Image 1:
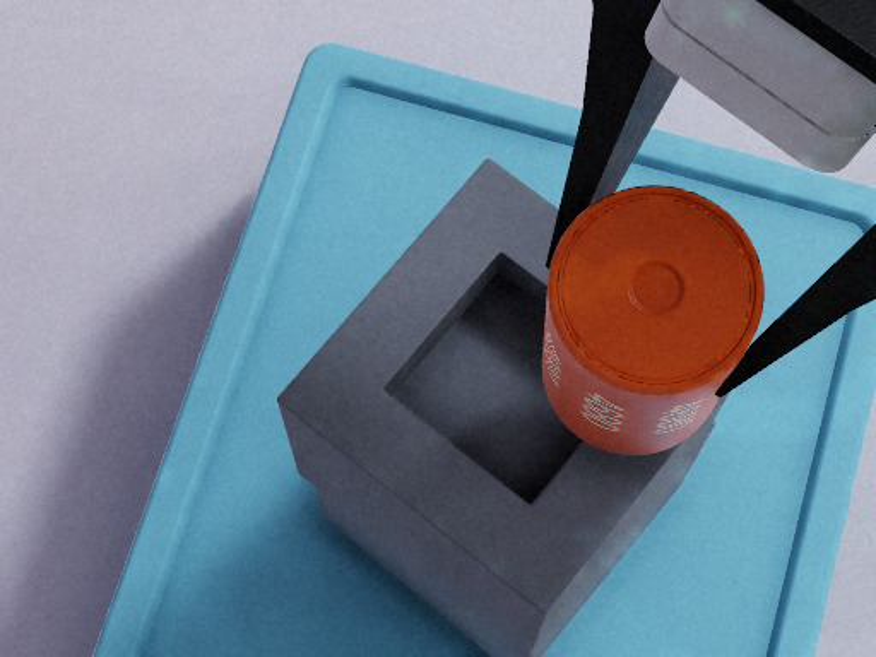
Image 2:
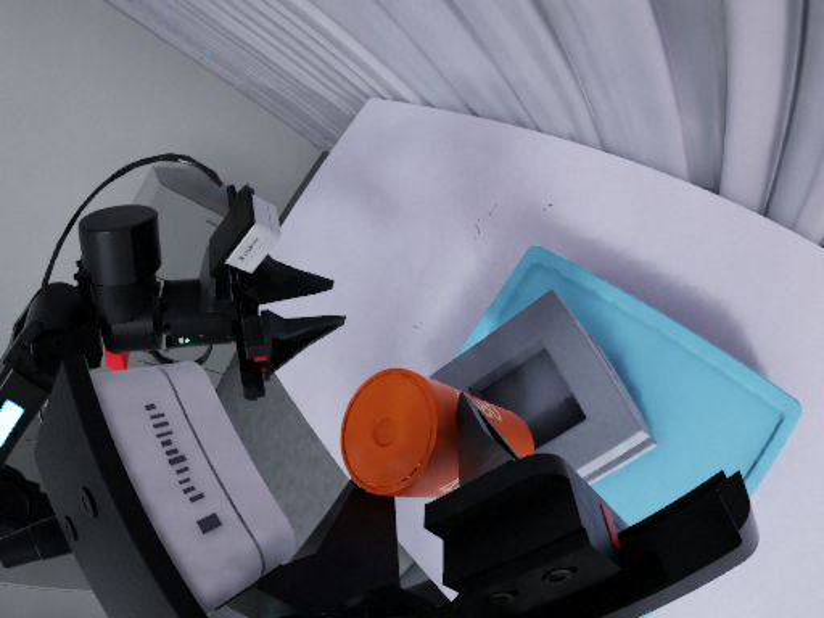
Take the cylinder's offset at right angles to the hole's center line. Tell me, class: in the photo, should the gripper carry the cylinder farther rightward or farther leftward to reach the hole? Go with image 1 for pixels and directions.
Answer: It should carry it farther leftward.

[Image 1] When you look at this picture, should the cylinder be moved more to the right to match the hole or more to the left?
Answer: left

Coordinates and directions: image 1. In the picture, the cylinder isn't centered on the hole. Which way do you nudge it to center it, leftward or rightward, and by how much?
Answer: Leftward, 28.8 mm

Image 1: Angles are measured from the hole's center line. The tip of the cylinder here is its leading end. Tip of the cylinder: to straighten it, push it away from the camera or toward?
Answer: Toward

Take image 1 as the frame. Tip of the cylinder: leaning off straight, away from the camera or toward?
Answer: Away
